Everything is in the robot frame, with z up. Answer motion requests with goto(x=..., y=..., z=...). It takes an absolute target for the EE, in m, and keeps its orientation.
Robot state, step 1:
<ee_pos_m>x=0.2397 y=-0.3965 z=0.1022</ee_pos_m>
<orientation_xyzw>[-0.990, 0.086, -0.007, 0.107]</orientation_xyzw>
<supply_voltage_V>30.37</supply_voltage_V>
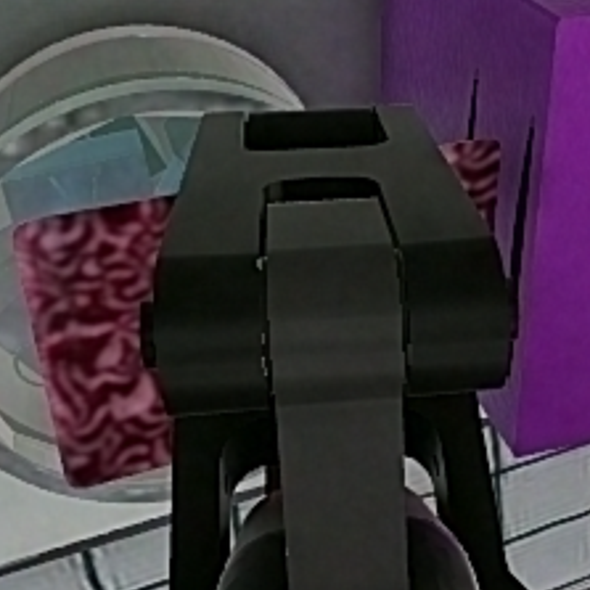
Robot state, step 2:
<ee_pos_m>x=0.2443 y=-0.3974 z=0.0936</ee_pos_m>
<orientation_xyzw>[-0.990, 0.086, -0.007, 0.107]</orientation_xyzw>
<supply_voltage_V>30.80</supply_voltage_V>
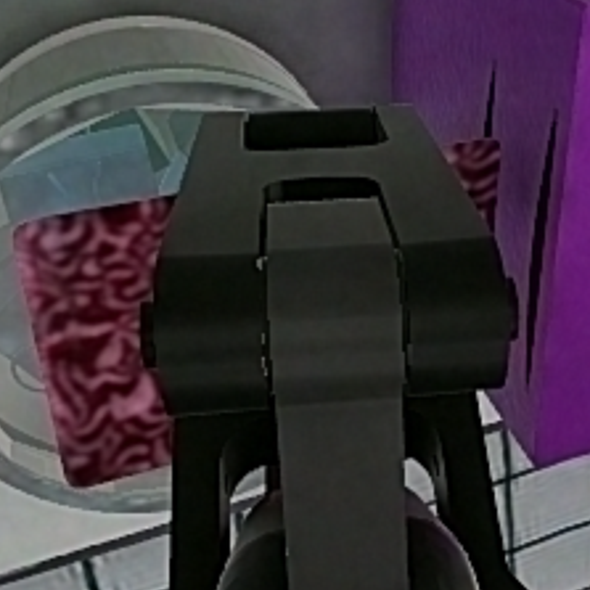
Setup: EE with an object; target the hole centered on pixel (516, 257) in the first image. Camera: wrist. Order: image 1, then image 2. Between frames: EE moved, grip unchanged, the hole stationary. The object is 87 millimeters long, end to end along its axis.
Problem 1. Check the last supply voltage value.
30.80 V
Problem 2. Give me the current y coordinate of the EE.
-0.3974 m
